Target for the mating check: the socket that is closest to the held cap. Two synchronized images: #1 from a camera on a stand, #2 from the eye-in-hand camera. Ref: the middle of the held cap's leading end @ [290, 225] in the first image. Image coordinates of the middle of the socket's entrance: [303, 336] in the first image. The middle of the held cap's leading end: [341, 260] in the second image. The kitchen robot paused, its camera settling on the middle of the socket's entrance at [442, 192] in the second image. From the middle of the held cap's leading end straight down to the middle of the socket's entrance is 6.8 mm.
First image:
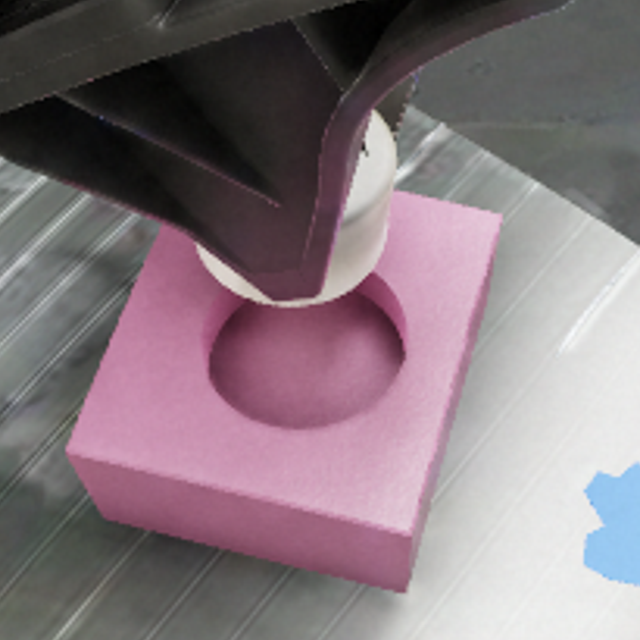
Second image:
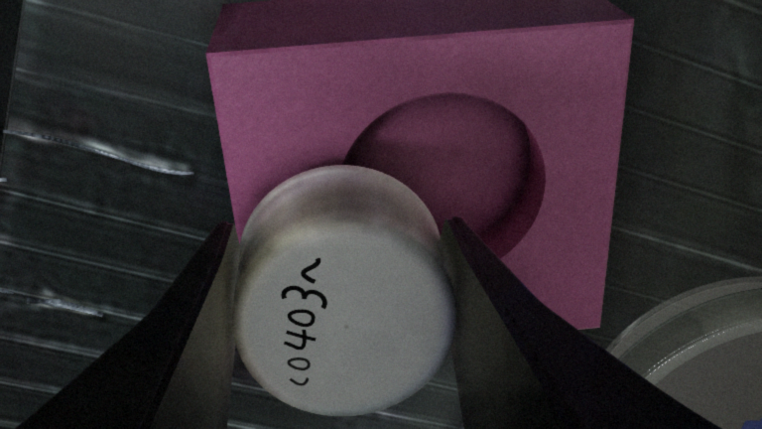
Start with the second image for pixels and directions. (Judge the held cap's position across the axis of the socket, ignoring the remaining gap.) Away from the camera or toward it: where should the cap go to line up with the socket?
Toward it
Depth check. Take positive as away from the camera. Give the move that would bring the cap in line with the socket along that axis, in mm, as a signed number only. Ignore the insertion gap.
-7
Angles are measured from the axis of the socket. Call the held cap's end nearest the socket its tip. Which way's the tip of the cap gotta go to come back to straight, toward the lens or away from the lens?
Toward
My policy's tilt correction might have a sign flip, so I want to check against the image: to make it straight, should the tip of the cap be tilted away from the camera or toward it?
The tip should be tilted toward the camera.
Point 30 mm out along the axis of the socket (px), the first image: [295, 251]
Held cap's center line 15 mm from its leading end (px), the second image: [344, 296]
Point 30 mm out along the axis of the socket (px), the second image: [470, 274]
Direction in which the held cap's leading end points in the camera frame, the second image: [-0.08, -0.39, 0.92]
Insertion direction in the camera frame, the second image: [-0.09, -0.49, 0.87]
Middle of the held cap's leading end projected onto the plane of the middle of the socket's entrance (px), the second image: [339, 242]
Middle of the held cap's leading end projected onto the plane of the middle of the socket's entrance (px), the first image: [292, 244]
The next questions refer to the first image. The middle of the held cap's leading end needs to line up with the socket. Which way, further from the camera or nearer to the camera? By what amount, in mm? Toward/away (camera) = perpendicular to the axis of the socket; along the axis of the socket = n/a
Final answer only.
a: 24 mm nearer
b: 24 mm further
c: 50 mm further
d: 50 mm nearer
a
